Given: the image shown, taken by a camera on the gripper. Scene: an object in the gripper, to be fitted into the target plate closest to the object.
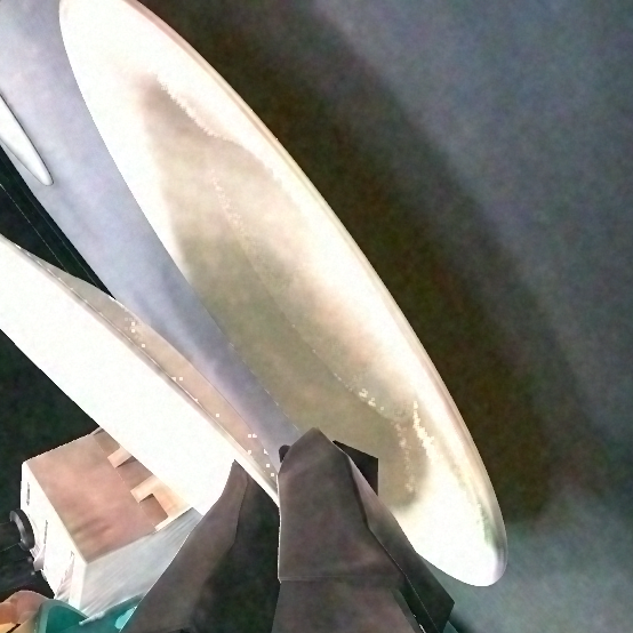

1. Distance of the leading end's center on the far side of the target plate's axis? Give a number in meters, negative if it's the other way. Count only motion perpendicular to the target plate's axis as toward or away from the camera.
+0.0220

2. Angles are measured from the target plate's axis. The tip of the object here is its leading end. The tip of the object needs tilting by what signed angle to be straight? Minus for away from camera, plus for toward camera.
+8°

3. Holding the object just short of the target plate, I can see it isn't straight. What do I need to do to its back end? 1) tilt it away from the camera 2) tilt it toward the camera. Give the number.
1

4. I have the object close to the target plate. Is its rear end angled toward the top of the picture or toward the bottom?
Bottom

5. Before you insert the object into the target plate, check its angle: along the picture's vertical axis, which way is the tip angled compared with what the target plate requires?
Up
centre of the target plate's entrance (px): (264, 318)
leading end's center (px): (164, 380)
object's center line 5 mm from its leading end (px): (145, 401)
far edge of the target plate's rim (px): (231, 341)
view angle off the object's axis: 80°
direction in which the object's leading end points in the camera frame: [0.65, -0.73, 0.19]
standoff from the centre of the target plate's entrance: 0.0166 m
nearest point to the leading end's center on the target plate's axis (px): (175, 385)
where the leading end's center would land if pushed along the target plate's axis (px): (240, 324)
